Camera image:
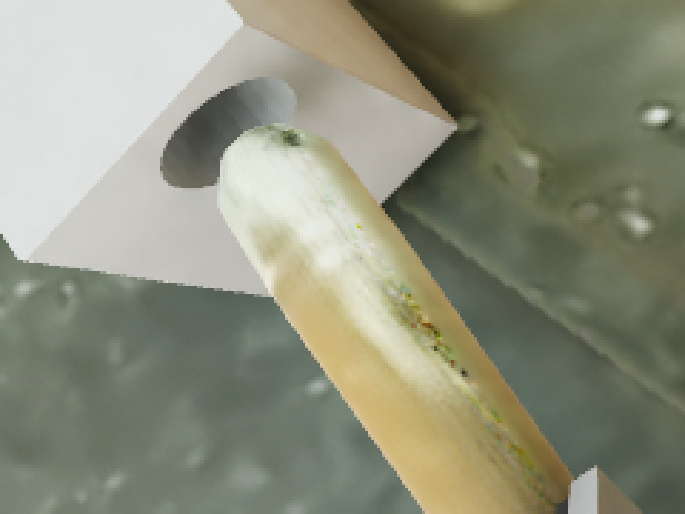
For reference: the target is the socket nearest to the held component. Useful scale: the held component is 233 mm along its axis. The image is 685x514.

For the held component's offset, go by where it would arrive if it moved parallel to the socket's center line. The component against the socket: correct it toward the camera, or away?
away
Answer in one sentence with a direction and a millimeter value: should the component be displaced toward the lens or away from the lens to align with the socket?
It should be displaced 2.0 mm away from the lens.
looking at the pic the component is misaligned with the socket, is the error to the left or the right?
to the right
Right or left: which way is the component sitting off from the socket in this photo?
right
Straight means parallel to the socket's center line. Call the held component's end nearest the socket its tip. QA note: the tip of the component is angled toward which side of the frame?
Right
